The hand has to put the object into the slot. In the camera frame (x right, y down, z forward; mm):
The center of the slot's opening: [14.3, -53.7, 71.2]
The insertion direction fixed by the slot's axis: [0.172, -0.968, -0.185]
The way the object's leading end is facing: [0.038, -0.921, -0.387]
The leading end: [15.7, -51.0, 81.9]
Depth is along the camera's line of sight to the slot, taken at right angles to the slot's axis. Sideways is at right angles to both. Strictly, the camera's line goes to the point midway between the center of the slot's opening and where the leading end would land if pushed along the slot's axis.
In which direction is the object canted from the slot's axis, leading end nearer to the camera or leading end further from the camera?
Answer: Nearer

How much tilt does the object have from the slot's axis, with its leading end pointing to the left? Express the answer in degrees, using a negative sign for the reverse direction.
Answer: 6

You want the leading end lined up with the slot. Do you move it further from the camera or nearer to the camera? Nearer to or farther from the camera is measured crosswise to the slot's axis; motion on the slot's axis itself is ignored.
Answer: Nearer

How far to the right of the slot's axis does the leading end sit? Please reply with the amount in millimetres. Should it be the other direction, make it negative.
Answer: 1
